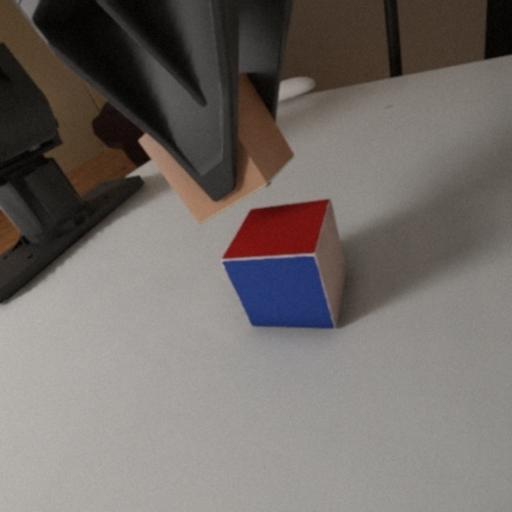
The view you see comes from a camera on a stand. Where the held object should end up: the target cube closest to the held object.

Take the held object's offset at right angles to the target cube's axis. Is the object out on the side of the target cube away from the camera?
Yes
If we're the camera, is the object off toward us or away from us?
away from us
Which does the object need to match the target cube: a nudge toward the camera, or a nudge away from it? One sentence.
It needs a nudge toward the camera.
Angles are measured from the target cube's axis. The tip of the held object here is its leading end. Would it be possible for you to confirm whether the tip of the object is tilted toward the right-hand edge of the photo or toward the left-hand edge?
It is tilted toward the right-hand edge.
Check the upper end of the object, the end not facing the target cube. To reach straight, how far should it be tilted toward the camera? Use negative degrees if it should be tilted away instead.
17°
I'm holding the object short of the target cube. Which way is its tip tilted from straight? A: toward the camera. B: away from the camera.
A
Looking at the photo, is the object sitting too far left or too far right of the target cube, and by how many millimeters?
Too far left, 5.9 mm
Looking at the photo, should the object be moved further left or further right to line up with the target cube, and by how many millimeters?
Further right, 5.9 mm
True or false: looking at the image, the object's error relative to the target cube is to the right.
False
